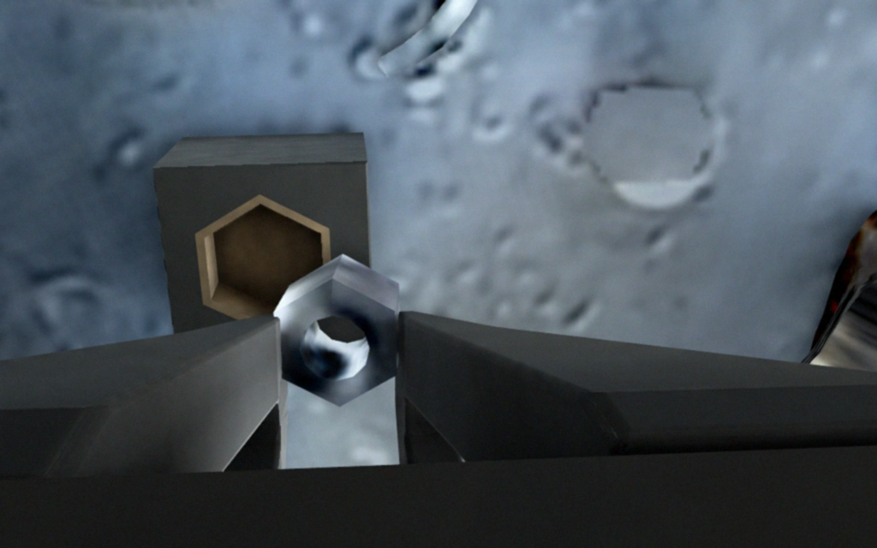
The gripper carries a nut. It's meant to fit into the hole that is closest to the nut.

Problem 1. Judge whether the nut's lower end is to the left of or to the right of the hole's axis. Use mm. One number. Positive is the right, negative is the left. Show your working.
Leading end at (345, 314), hole at (265, 266)
Gap along the axis ≈ 8.1 mm
Pushed straight in, it lands at (345, 292)
Its miss has a component of 82.4 px to the right
Scale that way ≈ 7.06 px/mm
Offset = 82.4 / 7.06 = 11.7 mm
=> 11.7
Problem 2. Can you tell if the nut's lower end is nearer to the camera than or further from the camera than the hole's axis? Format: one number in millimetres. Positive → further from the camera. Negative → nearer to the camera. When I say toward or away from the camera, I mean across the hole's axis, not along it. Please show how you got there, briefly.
Leading end at (345, 314), hole at (265, 266)
Gap along the axis ≈ 8.1 mm
Pushed straight in, it lands at (345, 292)
Its miss has a component of 16.9 px further from the camera
Scale that way ≈ 6.54 px/mm
Offset = 16.9 / 6.54 = 2.6 mm
=> 2.6
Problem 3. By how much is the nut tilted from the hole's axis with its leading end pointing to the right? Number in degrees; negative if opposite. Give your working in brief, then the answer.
Leading end at (345, 314)
10 mm back along its center line: (336, 341)
If it were straight, that would be at (346, 344)
The difference has a component of 9.7 px to the left
At about 8.09 px/mm, that's 9.7 / 8.09 = 1.2 mm
Its rear end leans asin(1.2 / 10) = 7° that way, so its leading end points to the right
=> 7
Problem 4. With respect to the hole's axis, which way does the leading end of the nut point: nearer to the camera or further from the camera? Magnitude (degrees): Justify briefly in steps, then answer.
Leading end at (345, 314)
10 mm back along its center line: (336, 341)
If it were straight, that would be at (346, 344)
The difference has a component of 2.1 px nearer to the camera
At about 7.38 px/mm, that's 2.1 / 7.38 = 0.3 mm
Its rear end leans asin(0.3 / 10) = 2° that way, so its leading end points further from the camera
=> further, 2°
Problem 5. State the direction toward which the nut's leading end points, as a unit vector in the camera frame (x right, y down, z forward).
[0.00, -0.29, 0.96]
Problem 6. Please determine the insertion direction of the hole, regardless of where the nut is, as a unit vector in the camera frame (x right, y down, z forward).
[-0.11, -0.34, 0.94]
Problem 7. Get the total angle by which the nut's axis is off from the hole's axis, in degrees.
7°
